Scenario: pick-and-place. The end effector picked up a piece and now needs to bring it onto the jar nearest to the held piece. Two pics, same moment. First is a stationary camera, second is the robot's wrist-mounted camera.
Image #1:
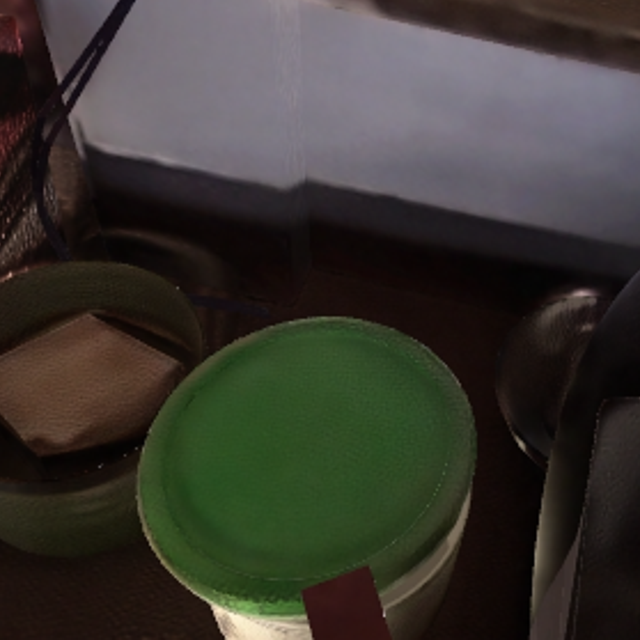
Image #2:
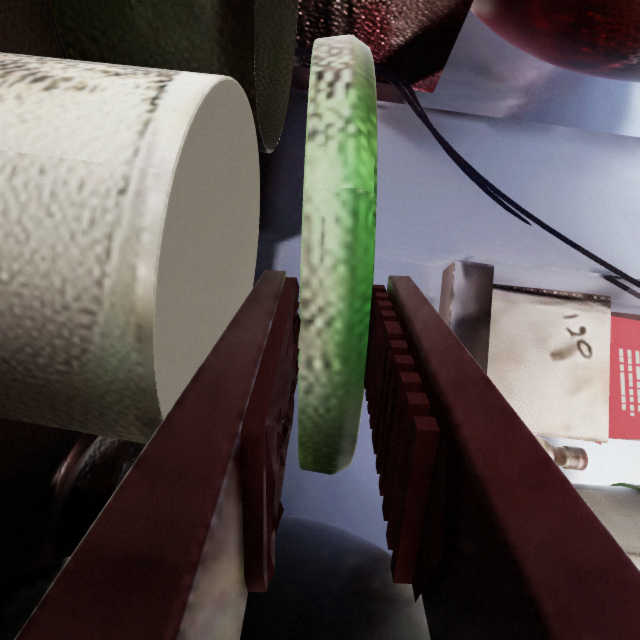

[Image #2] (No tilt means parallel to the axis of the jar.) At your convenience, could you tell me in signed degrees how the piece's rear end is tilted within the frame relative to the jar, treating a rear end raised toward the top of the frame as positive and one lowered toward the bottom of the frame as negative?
+6°

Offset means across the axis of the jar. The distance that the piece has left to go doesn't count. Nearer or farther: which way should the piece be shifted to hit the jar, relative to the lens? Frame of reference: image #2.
Farther

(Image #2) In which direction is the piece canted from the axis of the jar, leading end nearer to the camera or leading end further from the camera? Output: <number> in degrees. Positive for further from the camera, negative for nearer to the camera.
-1

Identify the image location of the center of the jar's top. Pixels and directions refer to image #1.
(331, 483)

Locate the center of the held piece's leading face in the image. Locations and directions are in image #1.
(314, 461)

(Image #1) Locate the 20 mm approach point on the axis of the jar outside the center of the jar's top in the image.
(330, 458)

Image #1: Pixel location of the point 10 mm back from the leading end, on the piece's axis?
(311, 447)

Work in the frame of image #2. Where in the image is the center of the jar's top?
(225, 272)

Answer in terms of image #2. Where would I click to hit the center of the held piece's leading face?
(309, 267)

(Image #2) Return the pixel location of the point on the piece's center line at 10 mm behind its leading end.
(341, 268)

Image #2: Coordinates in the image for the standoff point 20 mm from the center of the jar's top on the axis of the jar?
(286, 281)

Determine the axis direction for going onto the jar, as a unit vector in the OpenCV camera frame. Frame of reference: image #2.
[-0.99, -0.14, 0.01]

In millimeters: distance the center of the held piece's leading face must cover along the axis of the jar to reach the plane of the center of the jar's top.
27.0 mm

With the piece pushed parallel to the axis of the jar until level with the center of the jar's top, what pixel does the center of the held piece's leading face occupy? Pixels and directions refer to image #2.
(223, 254)

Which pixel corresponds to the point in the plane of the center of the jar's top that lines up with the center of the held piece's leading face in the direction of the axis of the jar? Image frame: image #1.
(316, 495)
